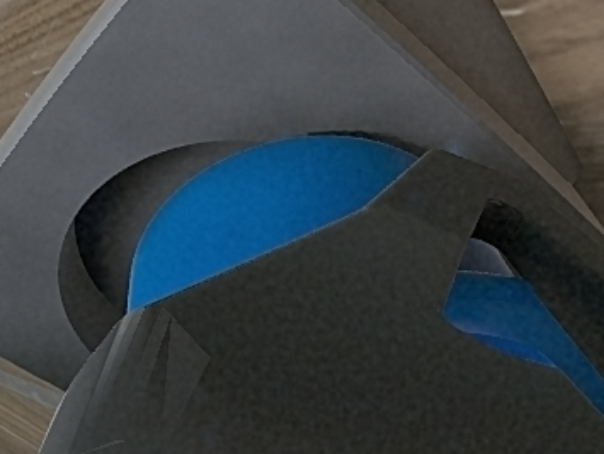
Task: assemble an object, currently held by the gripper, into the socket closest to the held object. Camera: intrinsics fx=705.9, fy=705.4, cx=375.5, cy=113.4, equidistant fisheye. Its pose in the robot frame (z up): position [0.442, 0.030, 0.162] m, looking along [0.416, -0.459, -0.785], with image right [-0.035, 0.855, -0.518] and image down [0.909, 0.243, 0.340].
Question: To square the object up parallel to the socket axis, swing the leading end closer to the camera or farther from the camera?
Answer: farther
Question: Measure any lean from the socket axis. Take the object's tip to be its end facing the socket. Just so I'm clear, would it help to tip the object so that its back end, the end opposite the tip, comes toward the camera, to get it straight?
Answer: Yes
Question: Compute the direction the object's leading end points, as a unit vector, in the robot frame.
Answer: [-0.09, -0.71, -0.70]
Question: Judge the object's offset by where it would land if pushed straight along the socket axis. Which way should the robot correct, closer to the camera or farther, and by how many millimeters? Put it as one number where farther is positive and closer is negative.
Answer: +6.1 mm
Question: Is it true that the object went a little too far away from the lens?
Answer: No
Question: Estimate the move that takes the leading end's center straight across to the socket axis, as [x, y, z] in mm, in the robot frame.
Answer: [6.4, -10.2, 8.8]
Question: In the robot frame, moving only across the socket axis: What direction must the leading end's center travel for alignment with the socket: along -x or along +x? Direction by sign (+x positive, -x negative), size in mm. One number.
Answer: 6.4
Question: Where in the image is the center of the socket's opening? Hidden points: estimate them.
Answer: x=236, y=297
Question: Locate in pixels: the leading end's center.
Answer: x=307, y=279
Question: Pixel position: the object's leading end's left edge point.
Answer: x=135, y=299
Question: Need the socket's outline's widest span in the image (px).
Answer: 356 px
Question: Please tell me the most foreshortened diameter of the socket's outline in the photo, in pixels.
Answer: 268 px
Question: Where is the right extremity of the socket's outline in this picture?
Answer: x=413, y=280
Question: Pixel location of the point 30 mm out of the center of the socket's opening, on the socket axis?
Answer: x=243, y=418
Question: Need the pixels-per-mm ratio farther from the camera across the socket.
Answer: 3.8
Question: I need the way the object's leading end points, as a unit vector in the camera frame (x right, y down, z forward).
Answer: [-0.24, -0.49, 0.84]
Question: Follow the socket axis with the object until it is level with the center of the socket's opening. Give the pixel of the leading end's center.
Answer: x=305, y=267
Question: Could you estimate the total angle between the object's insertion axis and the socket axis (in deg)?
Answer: 4°
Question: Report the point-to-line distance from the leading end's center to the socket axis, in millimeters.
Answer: 14.9 mm
